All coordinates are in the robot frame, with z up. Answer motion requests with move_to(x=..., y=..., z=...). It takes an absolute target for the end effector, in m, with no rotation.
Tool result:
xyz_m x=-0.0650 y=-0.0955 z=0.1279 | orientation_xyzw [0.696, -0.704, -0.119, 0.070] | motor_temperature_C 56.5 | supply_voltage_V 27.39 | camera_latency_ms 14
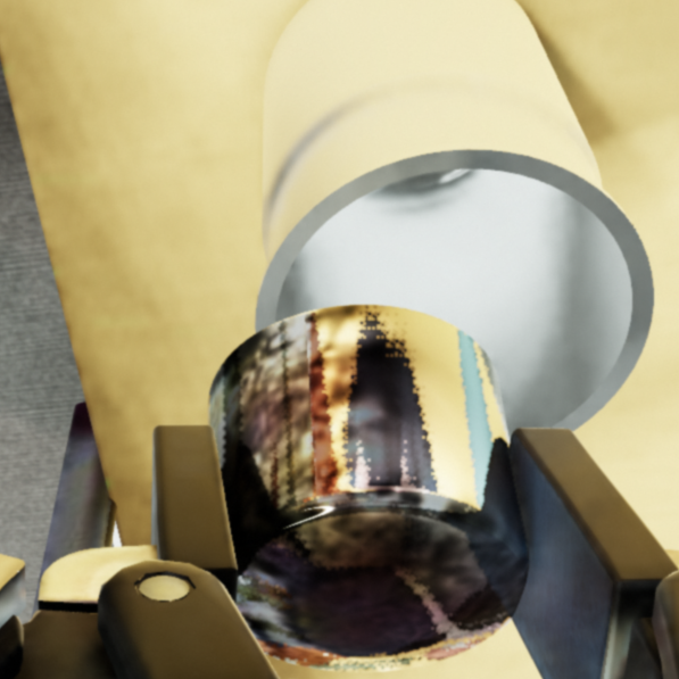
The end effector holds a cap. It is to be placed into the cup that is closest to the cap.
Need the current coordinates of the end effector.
x=-0.0650 y=-0.0955 z=0.1279
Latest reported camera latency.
14 ms
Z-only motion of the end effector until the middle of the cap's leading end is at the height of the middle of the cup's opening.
move_to(x=-0.0650, y=-0.0955, z=0.0998)
